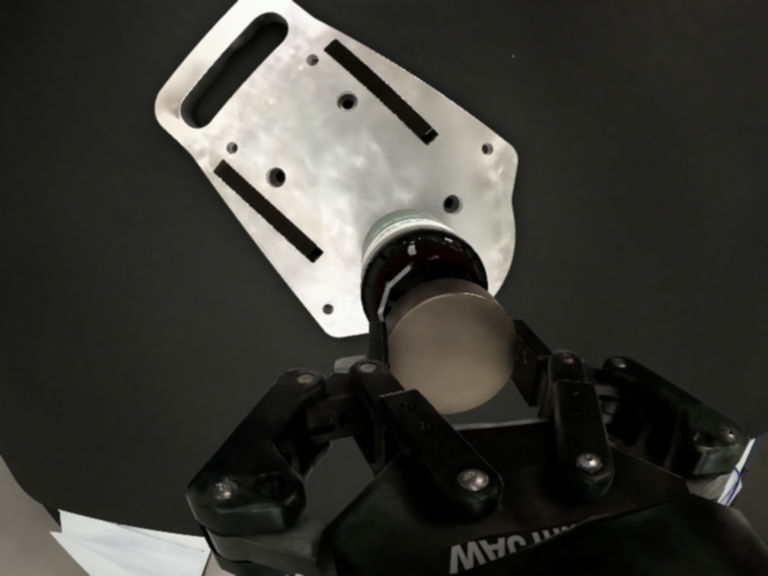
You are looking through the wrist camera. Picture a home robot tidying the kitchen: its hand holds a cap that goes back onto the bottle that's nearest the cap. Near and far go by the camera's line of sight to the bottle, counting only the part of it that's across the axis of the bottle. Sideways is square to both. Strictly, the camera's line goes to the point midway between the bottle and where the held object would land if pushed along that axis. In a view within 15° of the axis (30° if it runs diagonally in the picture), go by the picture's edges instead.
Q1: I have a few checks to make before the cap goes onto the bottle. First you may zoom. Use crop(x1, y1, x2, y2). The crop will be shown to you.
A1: crop(320, 200, 550, 430)
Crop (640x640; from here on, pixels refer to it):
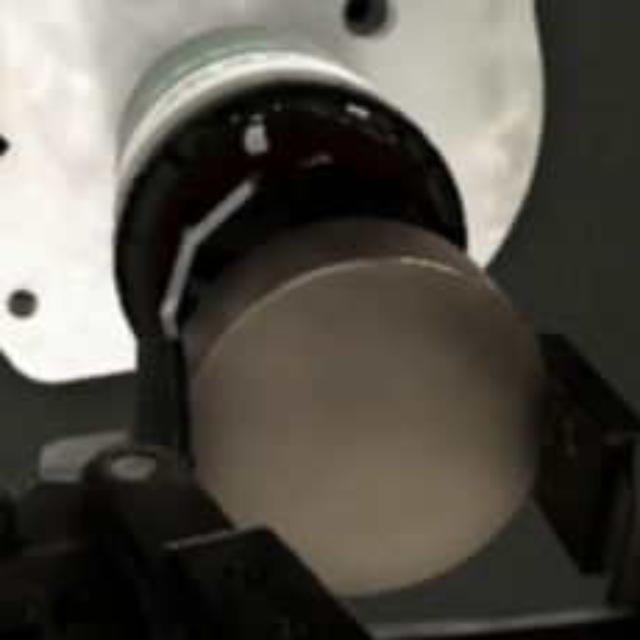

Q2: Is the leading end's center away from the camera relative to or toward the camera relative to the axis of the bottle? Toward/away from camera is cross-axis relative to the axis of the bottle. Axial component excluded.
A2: Away

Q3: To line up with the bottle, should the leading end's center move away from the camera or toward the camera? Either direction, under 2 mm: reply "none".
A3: Toward

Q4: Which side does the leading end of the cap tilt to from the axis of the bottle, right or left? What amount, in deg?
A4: 2° right

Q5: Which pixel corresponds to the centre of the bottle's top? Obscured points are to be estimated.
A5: (320, 316)

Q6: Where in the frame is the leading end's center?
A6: (348, 386)

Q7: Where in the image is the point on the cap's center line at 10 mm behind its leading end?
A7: (359, 416)

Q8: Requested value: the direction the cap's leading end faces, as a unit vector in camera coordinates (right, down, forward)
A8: [-0.02, -0.33, 0.94]

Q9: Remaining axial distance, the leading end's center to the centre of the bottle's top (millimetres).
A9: 2.9 mm

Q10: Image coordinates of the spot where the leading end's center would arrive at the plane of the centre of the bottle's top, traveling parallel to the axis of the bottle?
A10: (344, 378)
